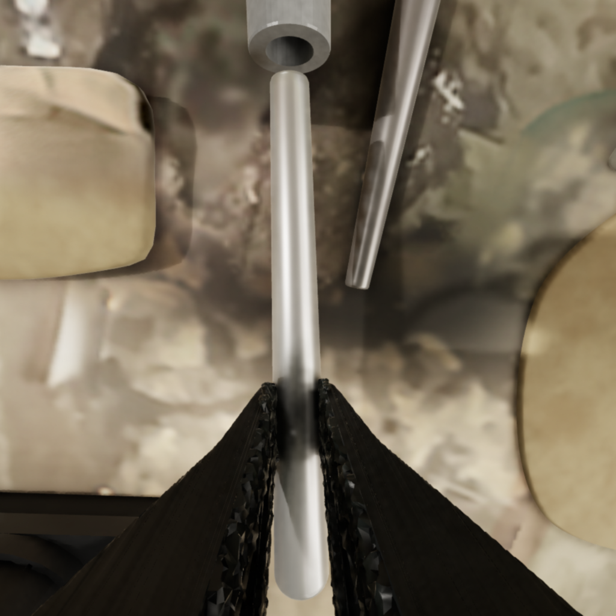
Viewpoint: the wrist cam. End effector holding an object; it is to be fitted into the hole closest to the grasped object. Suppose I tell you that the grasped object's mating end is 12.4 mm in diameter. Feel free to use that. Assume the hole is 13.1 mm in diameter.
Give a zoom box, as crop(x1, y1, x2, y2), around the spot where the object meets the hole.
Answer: crop(150, 0, 410, 260)
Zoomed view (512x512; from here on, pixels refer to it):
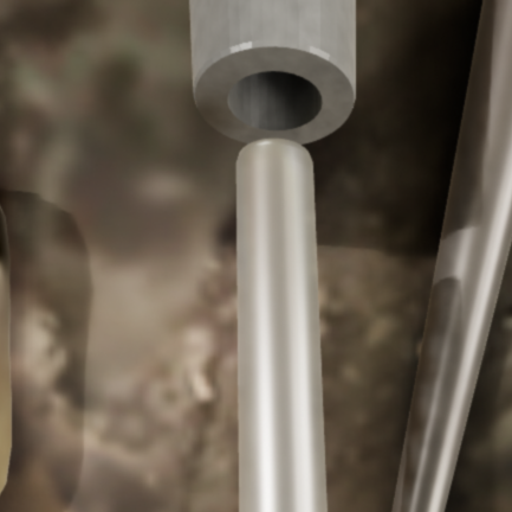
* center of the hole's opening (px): [275, 103]
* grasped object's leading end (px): [274, 157]
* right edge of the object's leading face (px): [313, 157]
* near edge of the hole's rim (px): [274, 71]
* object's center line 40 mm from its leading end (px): [282, 459]
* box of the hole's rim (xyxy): [227, 71, 322, 130]
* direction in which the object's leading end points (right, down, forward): [-0.02, -0.99, -0.15]
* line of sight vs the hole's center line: 61°
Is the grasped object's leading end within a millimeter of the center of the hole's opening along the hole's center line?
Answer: no
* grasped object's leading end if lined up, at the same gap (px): [276, 171]
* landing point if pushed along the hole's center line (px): [272, 84]
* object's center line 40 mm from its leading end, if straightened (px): [280, 459]
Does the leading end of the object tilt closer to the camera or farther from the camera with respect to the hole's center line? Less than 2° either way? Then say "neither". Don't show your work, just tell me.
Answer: neither
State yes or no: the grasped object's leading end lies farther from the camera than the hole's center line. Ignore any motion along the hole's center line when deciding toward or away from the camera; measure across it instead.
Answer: no
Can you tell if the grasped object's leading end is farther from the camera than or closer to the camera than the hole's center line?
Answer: closer
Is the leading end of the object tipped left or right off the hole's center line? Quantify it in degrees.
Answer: 0°
